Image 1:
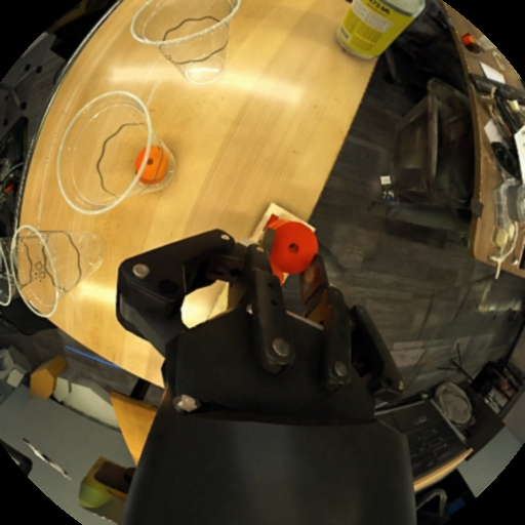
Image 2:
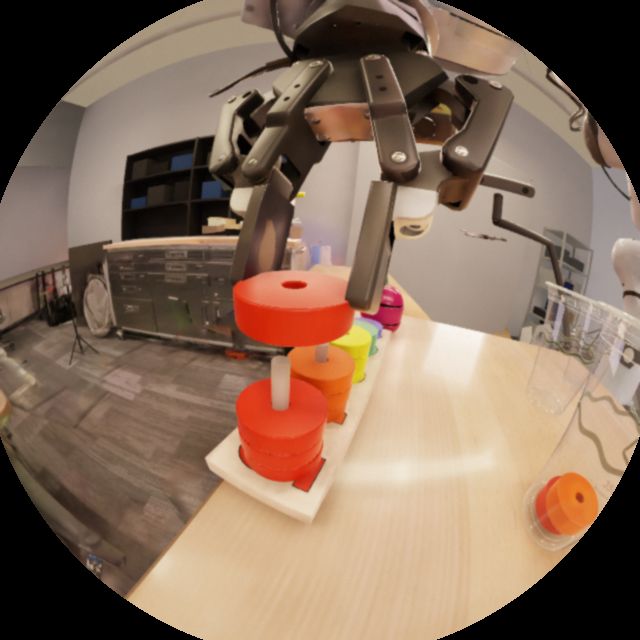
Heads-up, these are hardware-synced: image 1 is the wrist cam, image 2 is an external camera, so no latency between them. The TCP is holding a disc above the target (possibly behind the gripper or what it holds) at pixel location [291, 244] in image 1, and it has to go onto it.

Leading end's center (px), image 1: (290, 246)
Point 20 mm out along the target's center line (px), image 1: (295, 249)
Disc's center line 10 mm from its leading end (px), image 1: (293, 248)
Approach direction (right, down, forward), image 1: [-0.04, -0.25, 0.97]
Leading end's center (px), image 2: (294, 316)
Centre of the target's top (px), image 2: (281, 359)
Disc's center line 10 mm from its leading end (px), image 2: (295, 285)
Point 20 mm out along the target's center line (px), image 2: (283, 305)
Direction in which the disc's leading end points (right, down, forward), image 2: [-0.06, 0.90, 0.43]
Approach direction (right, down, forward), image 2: [-0.10, 0.93, 0.36]
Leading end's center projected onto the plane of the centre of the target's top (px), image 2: (291, 362)
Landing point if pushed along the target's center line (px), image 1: (286, 242)
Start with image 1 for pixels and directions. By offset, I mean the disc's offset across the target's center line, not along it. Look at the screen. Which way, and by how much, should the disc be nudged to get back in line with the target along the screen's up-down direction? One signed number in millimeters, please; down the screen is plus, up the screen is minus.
+1.5 mm
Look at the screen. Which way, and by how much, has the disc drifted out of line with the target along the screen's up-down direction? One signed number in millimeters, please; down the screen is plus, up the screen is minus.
-1.5 mm
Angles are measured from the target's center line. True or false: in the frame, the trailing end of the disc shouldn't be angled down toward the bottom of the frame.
False
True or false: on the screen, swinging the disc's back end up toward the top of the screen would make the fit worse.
True
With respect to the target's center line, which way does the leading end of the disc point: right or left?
Left
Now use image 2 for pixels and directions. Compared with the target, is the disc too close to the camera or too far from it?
Too close
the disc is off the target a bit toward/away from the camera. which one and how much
toward, 1.5 mm
